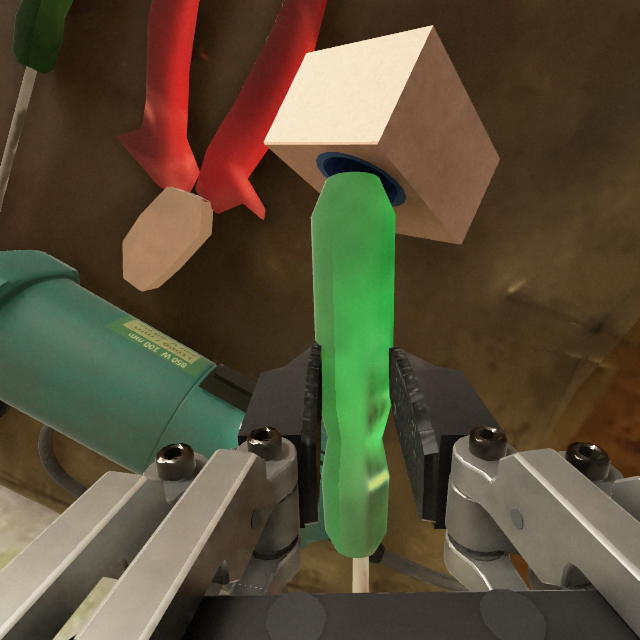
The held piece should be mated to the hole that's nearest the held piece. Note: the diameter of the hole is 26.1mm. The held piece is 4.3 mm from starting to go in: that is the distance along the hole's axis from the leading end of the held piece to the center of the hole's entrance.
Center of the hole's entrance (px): (360, 181)
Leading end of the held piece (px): (352, 180)
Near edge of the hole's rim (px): (368, 165)
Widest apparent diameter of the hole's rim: 82 px
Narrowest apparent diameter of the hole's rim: 31 px
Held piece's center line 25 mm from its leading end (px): (353, 264)
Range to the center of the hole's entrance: 14.4 cm
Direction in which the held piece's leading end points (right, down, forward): [-0.01, -1.00, 0.00]
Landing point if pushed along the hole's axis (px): (358, 167)
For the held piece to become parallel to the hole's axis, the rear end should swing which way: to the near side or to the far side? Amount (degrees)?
1.4° to the near side
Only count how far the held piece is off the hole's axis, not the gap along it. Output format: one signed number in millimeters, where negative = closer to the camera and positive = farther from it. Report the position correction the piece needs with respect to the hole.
9.0
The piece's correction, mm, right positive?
2.3 mm
